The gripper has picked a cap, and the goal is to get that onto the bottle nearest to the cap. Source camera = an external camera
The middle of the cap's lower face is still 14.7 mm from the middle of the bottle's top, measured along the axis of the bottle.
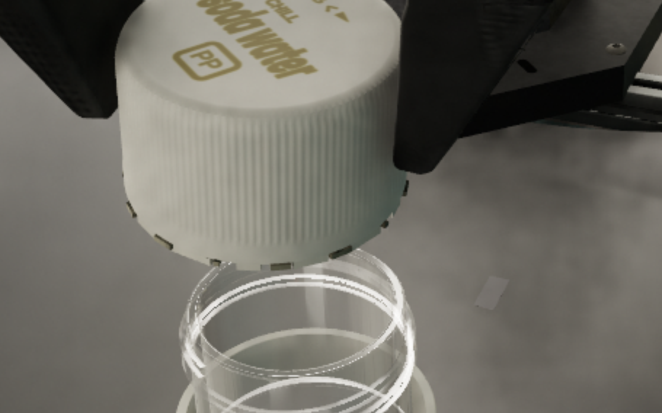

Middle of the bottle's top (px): [295, 303]
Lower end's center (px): [265, 176]
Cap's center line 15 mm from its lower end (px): [263, 59]
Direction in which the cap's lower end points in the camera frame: [0.00, 0.85, 0.53]
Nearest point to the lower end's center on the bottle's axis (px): [284, 191]
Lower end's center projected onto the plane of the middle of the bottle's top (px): [276, 286]

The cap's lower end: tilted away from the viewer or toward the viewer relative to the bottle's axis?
Away

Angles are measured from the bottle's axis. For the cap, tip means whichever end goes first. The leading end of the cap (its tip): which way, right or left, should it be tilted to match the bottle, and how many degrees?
Right, 3°

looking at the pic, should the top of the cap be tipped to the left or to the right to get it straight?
left

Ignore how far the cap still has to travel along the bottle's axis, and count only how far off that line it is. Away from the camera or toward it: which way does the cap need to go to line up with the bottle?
toward
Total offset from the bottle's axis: 3.8 mm
